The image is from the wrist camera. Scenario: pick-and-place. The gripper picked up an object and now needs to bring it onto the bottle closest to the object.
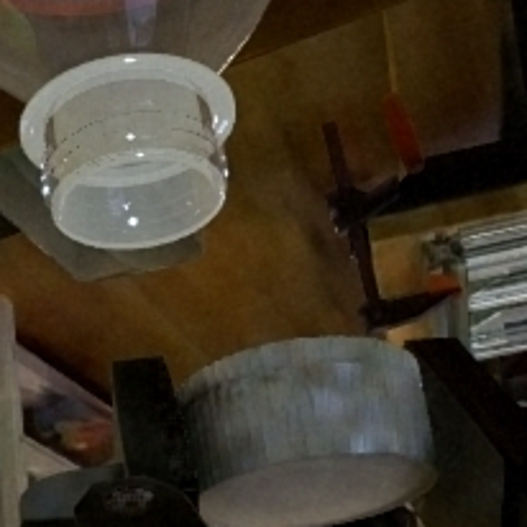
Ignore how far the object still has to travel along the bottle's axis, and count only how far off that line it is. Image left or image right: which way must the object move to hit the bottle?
Image left
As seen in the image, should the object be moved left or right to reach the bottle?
Left
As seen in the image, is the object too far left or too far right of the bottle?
Too far right
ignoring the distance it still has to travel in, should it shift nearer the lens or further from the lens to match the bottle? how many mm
further from the lens, 6.8 mm
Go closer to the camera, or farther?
Farther.
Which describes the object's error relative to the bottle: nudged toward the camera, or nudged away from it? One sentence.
It's nudged toward the camera.
